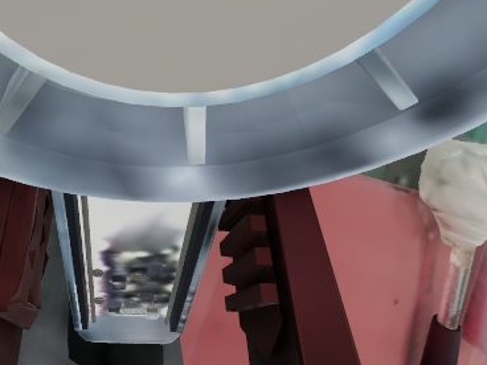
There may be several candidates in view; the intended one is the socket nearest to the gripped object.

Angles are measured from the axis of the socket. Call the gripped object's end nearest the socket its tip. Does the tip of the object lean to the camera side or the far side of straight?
It leans to the far side, by 23°.

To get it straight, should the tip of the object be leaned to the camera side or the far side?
Lean it 23° to the camera side.

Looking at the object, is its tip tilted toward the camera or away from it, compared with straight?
away

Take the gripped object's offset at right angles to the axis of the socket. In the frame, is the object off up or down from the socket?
up

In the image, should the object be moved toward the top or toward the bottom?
Bottom

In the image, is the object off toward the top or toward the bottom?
Top

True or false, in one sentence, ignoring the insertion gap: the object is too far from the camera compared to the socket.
True, it is too far from the camera.

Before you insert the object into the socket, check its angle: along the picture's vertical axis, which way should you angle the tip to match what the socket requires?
Up

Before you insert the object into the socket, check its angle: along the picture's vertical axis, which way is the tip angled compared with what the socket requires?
Down

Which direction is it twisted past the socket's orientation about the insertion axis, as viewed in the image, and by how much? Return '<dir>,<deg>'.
clockwise,6

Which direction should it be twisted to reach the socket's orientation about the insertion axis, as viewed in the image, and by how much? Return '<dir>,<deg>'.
counterclockwise,6

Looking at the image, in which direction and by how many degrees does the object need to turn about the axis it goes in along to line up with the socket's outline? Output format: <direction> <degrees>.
counterclockwise 6
